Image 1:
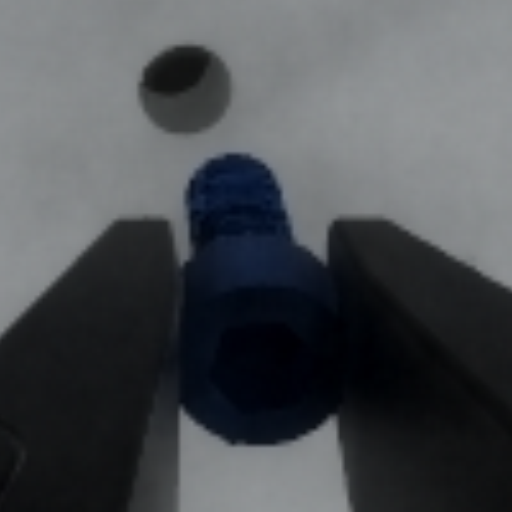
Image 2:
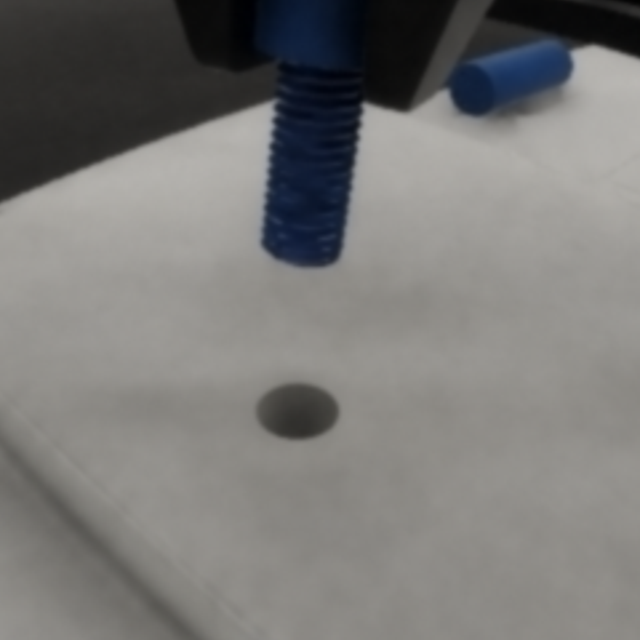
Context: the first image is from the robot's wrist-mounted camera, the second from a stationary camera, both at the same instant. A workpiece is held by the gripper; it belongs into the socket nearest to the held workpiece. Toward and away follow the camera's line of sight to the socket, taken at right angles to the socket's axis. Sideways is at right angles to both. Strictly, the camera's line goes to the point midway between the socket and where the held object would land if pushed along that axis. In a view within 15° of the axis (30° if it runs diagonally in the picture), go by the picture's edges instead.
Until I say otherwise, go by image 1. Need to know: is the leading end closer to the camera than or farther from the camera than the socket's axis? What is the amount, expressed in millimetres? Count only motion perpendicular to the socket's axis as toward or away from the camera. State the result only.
Farther, 5 mm

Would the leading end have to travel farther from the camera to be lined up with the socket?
No

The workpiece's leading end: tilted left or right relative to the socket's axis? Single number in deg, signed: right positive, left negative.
6

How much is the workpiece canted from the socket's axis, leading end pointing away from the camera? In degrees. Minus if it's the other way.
-2
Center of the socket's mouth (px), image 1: (186, 90)
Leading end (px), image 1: (232, 194)
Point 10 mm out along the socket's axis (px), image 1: (200, 120)
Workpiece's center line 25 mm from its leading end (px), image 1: (260, 342)
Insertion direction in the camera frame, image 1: [-0.08, -0.21, 0.97]
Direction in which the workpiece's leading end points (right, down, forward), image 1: [0.00, -0.29, 0.96]
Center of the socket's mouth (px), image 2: (297, 409)
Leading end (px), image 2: (301, 249)
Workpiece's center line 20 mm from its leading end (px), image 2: (324, 55)
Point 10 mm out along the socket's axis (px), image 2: (297, 335)
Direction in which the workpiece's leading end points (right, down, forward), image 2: [-0.07, 0.76, 0.65]
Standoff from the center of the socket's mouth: 17 mm
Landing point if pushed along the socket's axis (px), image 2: (300, 381)
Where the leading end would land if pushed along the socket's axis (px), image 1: (203, 134)

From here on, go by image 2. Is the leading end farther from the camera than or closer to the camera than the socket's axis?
Farther
